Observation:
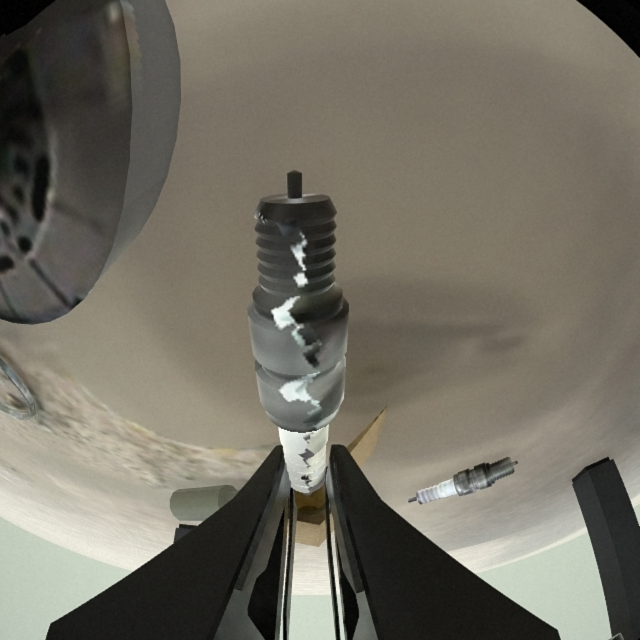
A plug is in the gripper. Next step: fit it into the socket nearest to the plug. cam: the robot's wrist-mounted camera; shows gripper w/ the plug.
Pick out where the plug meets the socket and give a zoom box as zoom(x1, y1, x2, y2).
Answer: zoom(230, 410, 410, 590)
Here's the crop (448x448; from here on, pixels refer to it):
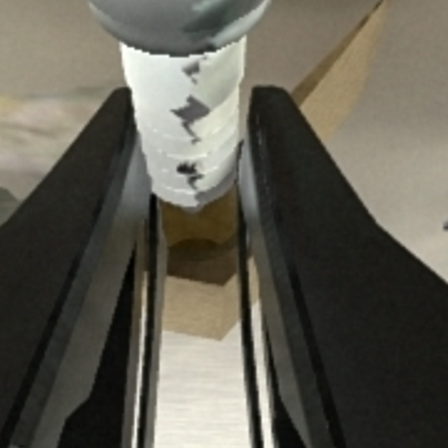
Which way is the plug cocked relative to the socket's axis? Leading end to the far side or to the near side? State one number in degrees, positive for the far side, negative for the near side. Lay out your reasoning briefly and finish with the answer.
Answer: If it were straight, the plug would be seen about 20° from end-on
It's seen about 29° from end-on
Its rear end leans 29 - 20 = 9° to the far side, so its leading end points to the near side
Answer: -9
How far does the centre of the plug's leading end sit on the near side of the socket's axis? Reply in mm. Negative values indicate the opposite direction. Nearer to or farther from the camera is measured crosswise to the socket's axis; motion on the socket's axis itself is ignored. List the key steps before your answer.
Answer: Leading end at (192, 202), socket at (193, 206)
Gap along the axis ≈ 14.9 mm
Pushed straight in, it lands at (194, 236)
Its miss has a component of 30.2 px to the near side
Scale that way ≈ 6.39 px/mm
Offset = 30.2 / 6.39 = 4.7 mm
Answer: +4.7
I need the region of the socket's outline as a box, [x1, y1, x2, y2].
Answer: [144, 163, 242, 251]
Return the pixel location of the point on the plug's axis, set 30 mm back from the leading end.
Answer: (183, 54)
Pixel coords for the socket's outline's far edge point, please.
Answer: (191, 163)
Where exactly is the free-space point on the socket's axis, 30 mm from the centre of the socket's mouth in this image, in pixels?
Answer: (189, 119)
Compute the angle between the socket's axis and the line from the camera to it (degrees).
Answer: 19°
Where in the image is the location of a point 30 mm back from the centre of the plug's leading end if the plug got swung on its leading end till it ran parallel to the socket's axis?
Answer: (186, 96)
